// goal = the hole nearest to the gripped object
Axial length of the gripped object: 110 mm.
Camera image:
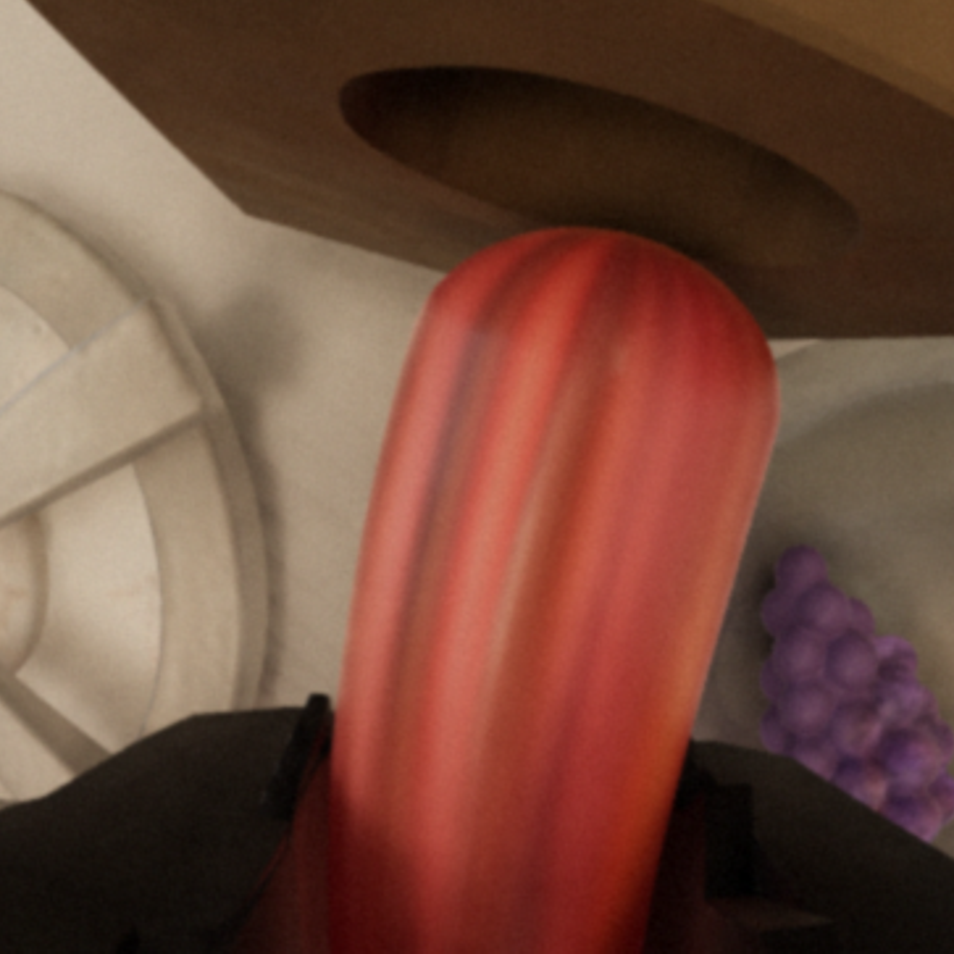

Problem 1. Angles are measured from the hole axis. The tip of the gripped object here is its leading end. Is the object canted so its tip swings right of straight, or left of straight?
Left
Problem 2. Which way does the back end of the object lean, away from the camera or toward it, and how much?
Away from the camera, 1.7 degrees.
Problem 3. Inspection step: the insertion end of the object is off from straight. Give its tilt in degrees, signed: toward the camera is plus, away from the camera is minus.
1.7°
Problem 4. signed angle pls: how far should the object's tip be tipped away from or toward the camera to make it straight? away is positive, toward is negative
+1.7°
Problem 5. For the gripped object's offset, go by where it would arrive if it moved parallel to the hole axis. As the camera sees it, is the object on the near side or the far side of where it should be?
the far side
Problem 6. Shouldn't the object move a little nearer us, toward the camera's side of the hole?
Yes
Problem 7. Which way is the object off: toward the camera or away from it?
Away from the camera, 10.1 mm.
